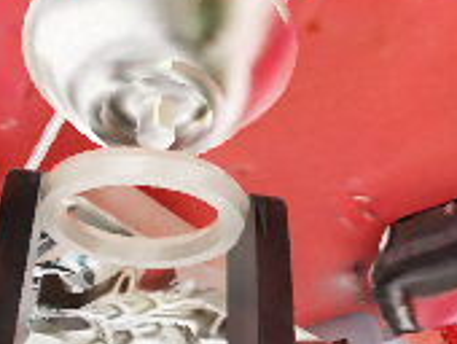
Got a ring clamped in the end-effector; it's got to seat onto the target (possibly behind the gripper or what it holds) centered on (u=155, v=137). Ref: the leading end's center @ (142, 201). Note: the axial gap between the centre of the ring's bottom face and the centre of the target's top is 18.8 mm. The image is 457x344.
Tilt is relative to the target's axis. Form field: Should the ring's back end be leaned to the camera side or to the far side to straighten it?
The back end should be leaned 7.1° to the camera side.
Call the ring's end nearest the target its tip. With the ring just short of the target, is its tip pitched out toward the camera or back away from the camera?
Out toward the camera
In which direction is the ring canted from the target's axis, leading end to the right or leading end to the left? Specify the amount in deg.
0.9° right
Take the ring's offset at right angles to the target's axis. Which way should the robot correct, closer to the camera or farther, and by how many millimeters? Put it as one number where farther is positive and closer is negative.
+2.5 mm
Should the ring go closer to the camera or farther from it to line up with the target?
Farther
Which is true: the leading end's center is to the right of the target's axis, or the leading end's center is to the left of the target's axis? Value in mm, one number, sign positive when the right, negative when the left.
-1.9
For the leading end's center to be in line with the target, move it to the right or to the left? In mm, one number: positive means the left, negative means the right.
-1.9
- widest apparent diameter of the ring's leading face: 211 px
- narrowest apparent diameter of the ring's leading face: 101 px
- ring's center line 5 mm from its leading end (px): (140, 224)
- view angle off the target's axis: 48.5°
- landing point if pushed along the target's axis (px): (146, 129)
